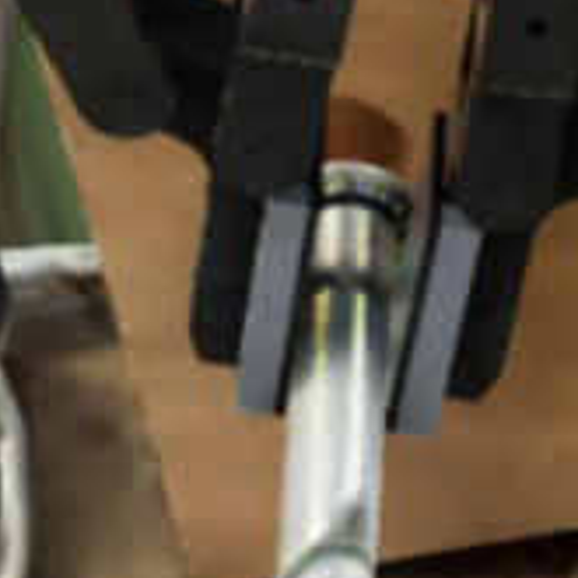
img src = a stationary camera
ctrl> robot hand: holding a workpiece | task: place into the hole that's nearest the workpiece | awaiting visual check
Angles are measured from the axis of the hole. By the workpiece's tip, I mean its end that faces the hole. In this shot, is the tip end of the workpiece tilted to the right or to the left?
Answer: It's tilted to the right.
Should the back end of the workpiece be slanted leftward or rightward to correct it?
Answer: It should be slanted rightward.
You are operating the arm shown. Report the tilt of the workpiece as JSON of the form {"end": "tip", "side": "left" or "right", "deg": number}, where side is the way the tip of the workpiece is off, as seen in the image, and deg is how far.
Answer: {"end": "tip", "side": "right", "deg": 2}
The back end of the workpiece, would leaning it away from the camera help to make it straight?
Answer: No
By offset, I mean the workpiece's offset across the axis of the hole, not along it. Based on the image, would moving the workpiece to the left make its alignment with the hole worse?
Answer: No
